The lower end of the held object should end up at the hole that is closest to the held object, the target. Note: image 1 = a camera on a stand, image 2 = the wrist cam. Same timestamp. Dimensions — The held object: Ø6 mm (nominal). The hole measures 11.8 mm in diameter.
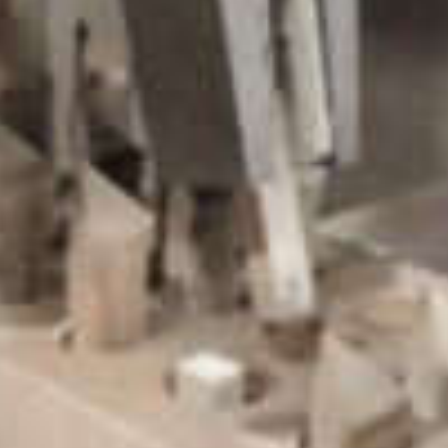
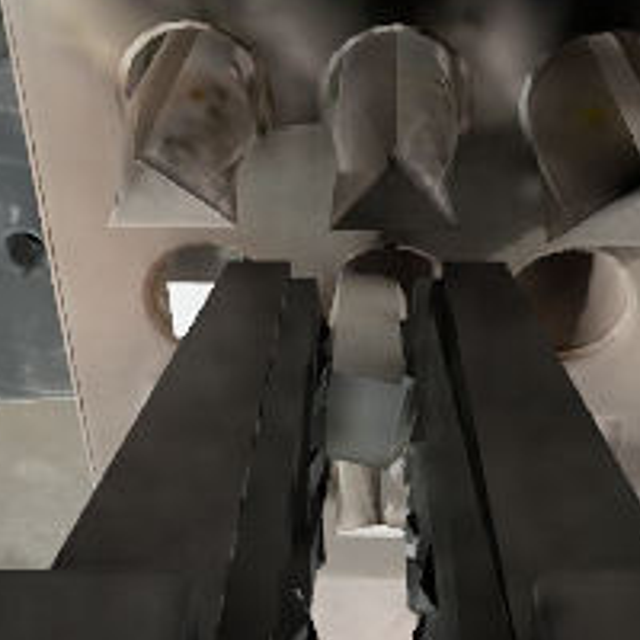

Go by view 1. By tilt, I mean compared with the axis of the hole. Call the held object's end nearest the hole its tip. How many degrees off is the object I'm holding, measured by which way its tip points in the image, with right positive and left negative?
12°
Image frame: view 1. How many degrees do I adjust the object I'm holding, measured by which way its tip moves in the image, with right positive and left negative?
-12°
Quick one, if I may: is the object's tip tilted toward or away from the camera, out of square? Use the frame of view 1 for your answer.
Toward
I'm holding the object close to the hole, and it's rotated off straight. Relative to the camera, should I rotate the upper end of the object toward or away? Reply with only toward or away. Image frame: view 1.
toward
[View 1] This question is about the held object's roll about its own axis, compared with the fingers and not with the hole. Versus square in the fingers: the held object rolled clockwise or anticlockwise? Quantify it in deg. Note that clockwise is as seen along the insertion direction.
13 degrees clockwise
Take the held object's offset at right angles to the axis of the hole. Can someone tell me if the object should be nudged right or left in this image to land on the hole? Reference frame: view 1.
It should be nudged right.
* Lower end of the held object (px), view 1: (289, 315)
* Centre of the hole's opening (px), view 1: (312, 342)
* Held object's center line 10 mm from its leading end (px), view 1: (274, 236)
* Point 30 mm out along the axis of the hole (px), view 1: (324, 100)
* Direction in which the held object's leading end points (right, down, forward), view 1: [0.18, 0.94, 0.28]
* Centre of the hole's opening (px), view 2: (389, 304)
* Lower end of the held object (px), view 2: (366, 304)
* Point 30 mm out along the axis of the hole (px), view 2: (388, 544)
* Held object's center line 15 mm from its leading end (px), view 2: (366, 361)
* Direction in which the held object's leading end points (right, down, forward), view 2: [-0.02, -0.27, 0.96]
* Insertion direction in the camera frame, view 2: [0.01, -0.54, 0.84]
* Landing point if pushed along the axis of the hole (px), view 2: (367, 283)
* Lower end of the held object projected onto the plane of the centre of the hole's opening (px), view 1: (288, 341)
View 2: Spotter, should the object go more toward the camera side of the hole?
No
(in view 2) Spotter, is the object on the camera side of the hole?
Yes
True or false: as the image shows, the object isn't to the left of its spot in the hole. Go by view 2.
False
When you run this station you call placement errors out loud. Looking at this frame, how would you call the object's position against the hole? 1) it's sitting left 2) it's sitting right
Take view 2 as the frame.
1
